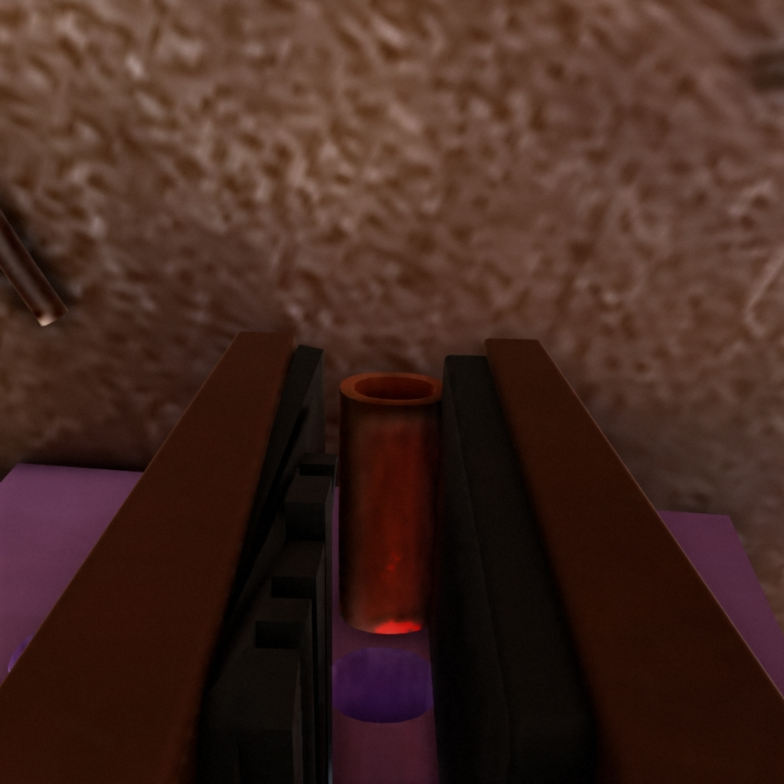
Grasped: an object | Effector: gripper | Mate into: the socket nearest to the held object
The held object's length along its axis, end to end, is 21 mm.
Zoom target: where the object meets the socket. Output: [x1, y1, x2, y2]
[70, 304, 550, 784]
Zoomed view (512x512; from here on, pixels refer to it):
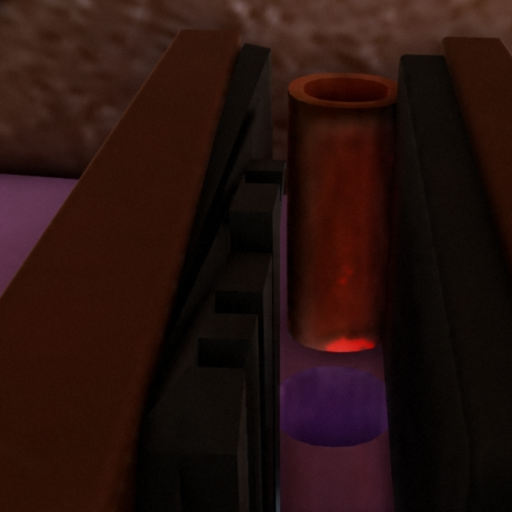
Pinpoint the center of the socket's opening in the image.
(333, 404)
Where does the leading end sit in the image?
(339, 324)
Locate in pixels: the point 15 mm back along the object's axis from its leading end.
(344, 159)
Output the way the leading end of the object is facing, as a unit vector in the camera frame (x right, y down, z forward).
[-0.03, 0.93, 0.37]
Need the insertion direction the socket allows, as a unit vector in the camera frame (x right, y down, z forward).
[-0.03, 0.88, 0.47]
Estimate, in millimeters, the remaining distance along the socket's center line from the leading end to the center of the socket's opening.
9.3 mm
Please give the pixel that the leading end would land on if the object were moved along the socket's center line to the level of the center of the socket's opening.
(336, 405)
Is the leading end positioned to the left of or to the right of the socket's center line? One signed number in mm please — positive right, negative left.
0.3
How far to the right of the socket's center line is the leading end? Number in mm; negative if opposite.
0.3
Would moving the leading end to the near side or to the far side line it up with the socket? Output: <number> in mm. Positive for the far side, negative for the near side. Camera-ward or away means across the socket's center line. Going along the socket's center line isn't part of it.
0.1
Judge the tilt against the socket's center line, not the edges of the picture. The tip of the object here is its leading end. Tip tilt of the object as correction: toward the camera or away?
As correction, the tip should be tilted 7° away from the camera.
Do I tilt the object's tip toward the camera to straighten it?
No.
